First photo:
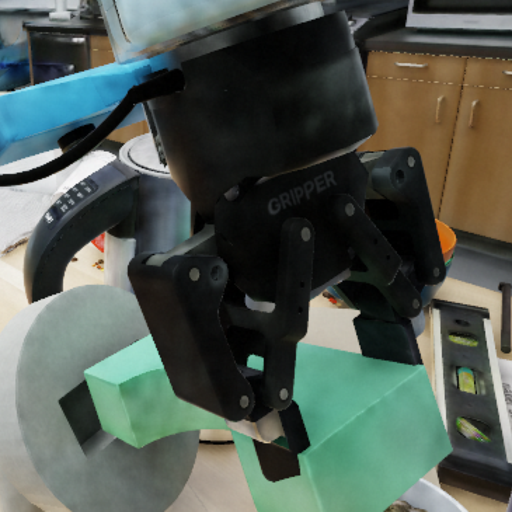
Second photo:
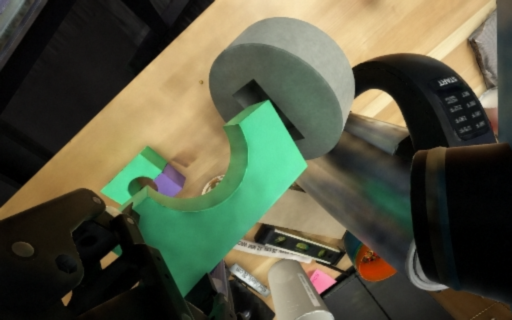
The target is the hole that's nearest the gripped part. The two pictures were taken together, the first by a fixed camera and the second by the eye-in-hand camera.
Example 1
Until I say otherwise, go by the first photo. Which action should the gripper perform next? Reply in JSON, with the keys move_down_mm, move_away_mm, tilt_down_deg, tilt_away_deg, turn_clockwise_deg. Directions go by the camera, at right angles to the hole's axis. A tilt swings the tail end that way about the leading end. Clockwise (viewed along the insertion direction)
{"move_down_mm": 11.9, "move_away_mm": -13.7, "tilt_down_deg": -15, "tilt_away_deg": 6, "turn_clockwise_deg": -3}
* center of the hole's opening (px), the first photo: (114, 396)
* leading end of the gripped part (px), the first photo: (140, 372)
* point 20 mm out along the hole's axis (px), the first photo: (136, 394)
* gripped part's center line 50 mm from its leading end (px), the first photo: (197, 391)
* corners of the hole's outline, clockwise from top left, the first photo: (56, 400), (137, 339), (167, 392), (88, 462)
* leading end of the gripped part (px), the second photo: (278, 135)
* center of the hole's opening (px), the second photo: (268, 116)
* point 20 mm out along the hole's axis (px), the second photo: (259, 130)
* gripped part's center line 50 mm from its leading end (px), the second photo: (242, 168)
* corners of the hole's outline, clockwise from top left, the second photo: (231, 95), (253, 77), (305, 138), (279, 145)
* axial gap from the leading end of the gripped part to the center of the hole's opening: 11 mm
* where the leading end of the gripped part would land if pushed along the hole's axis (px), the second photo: (282, 127)
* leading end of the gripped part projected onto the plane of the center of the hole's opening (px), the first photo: (128, 374)
